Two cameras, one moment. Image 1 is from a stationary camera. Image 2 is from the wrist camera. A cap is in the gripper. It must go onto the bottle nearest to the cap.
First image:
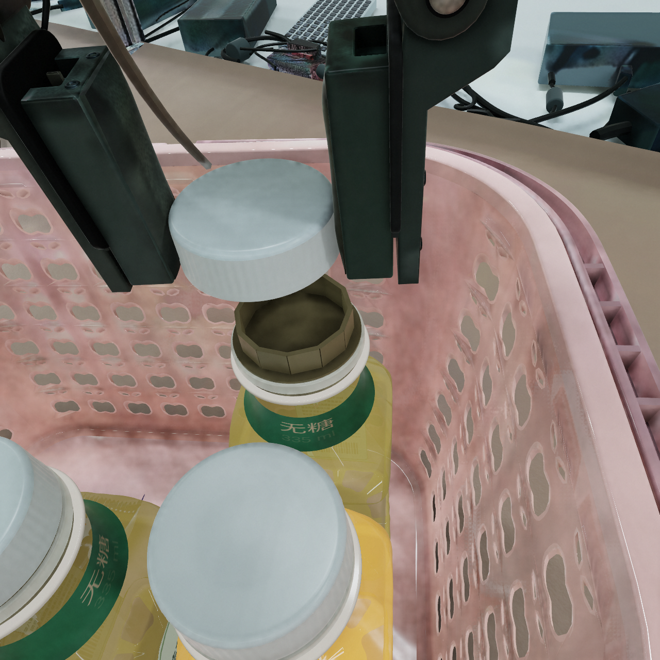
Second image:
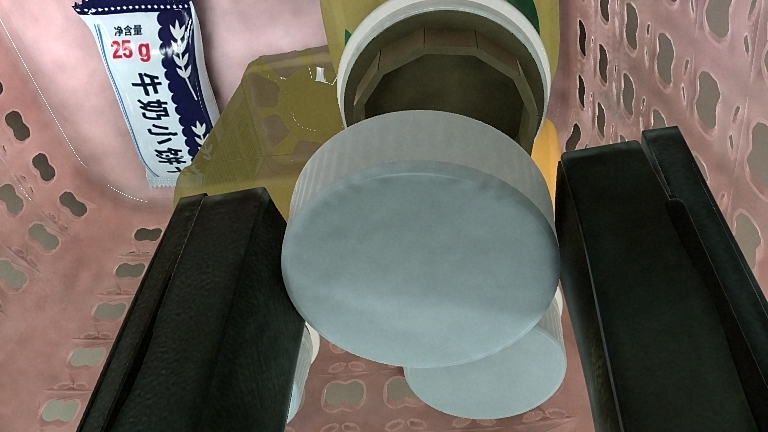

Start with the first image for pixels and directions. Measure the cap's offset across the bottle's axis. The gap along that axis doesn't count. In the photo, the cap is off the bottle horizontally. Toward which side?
The left side

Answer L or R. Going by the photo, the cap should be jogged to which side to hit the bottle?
R

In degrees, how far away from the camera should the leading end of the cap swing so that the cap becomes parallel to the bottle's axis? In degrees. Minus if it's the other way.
-1.0

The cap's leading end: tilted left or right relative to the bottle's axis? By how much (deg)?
0.3° right
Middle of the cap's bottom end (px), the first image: (261, 245)
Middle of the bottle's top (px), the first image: (292, 309)
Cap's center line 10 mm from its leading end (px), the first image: (253, 211)
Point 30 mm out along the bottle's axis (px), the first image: (275, 218)
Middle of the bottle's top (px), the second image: (443, 133)
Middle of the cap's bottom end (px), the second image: (419, 223)
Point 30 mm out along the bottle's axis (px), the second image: (446, 240)
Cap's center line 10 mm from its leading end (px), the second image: (418, 269)
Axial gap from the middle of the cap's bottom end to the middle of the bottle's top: 23 mm
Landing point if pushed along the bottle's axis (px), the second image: (421, 144)
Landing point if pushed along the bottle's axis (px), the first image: (277, 312)

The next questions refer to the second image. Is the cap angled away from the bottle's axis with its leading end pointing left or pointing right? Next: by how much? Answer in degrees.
0.2° left
